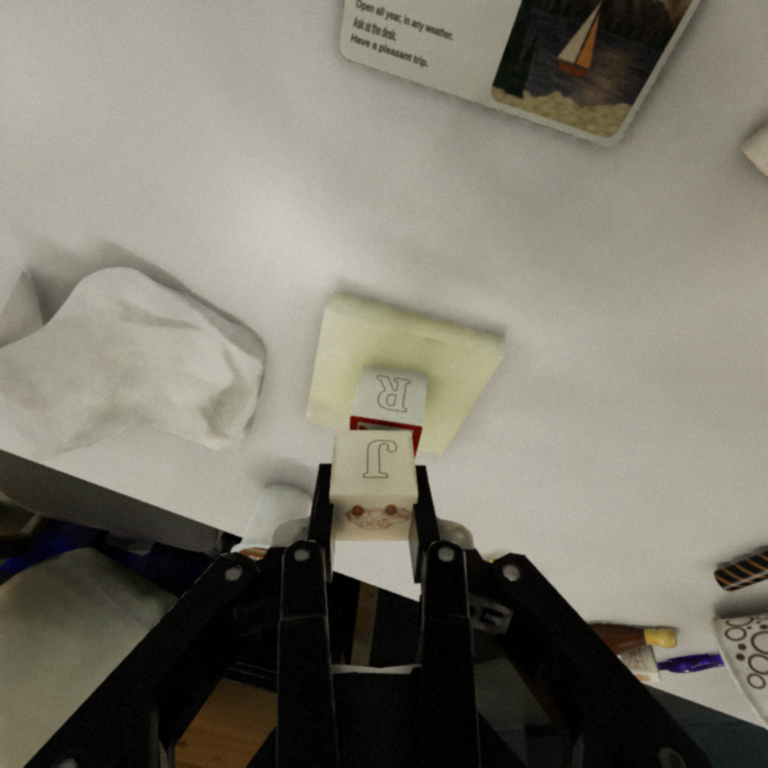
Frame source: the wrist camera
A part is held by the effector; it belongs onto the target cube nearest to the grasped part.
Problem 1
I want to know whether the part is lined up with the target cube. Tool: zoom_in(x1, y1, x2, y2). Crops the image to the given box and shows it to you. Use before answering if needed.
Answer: zoom_in(280, 390, 470, 580)
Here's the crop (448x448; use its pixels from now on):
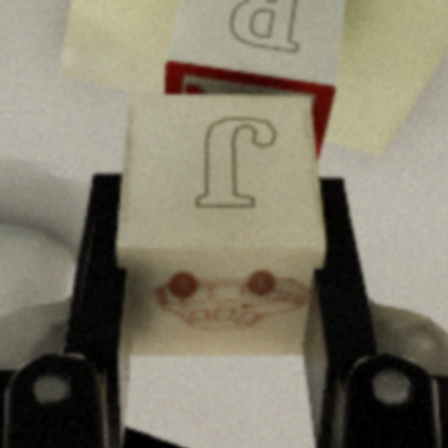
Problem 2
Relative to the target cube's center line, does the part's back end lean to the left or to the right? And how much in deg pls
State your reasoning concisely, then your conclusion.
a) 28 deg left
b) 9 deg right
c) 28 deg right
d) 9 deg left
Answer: Leading end at (217, 151)
30 mm back along its center line: (219, 301)
If it were straight, that would be at (187, 310)
The difference has a component of 29.2 px to the right
At about 6.55 px/mm, that's 29.2 / 6.55 = 4.5 mm
Its back end leans asin(4.5 / 30) = 9° that way, so its leading end points to the left
Answer: b
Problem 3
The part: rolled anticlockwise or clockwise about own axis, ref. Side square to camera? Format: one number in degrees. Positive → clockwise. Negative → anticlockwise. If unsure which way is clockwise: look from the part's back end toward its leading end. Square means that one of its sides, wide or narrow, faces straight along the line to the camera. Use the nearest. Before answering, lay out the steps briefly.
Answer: Across its leading end, its midline runs from (131, 150) to (302, 151)
Square to the camera, that would run from (131, 152) to (302, 150)
So it's rolled about 2° clockwise
Answer: 2
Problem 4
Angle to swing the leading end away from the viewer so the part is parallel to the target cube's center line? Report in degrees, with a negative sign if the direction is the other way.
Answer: -7
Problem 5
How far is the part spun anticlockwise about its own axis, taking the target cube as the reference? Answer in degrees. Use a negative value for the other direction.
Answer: 3
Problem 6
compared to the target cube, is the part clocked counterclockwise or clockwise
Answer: counterclockwise
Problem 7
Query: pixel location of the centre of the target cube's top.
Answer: (243, 124)
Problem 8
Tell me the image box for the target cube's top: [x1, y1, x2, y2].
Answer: [160, 58, 337, 184]
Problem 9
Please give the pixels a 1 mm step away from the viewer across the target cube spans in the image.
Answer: 3.4
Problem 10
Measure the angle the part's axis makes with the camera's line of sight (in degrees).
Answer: 48 deg
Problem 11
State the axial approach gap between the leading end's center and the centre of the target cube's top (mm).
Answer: 6.2 mm
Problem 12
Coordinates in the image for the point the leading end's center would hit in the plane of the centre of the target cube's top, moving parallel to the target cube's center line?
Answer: (222, 123)
